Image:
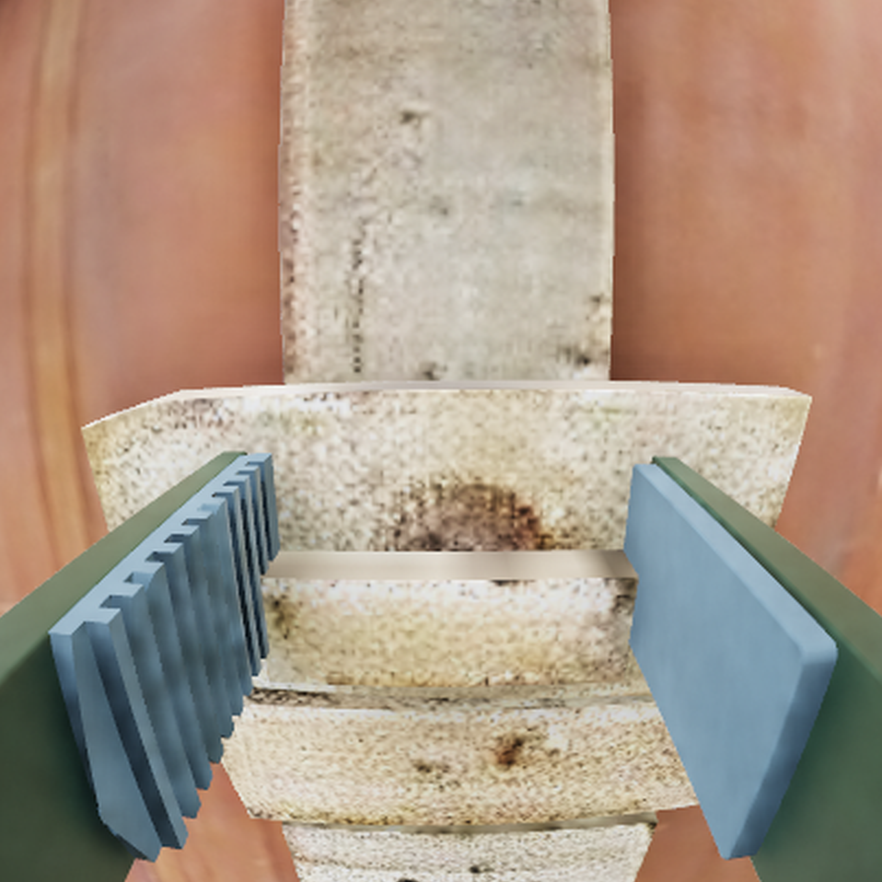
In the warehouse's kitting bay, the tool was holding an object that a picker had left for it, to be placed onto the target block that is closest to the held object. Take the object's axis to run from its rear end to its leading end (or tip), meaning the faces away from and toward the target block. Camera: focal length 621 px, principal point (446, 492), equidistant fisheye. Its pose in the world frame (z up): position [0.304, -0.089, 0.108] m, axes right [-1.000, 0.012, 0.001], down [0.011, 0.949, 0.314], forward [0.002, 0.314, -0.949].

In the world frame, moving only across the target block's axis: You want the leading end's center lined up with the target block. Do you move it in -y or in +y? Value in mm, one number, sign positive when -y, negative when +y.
5.0
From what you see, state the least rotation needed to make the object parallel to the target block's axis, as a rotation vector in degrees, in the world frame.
[1, 0, 0]
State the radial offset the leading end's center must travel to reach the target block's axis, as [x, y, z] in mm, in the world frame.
[0.0, -5.0, 0.0]
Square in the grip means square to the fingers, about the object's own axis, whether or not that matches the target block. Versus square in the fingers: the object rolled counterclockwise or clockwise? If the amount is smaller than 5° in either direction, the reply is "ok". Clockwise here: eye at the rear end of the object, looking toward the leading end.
ok
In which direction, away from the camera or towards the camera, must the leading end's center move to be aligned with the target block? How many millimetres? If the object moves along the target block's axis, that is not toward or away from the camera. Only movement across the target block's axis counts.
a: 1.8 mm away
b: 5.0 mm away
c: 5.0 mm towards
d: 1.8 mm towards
c
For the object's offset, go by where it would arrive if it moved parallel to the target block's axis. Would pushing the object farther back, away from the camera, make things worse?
Yes
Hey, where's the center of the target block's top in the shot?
(446, 566)
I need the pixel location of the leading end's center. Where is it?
(447, 603)
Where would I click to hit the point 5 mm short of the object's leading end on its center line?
(447, 621)
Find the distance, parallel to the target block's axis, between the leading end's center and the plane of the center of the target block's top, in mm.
1.6 mm
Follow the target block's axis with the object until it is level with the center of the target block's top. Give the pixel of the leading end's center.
(447, 597)
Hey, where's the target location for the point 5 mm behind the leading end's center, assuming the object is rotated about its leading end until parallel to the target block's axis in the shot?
(447, 621)
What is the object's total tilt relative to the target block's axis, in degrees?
1°
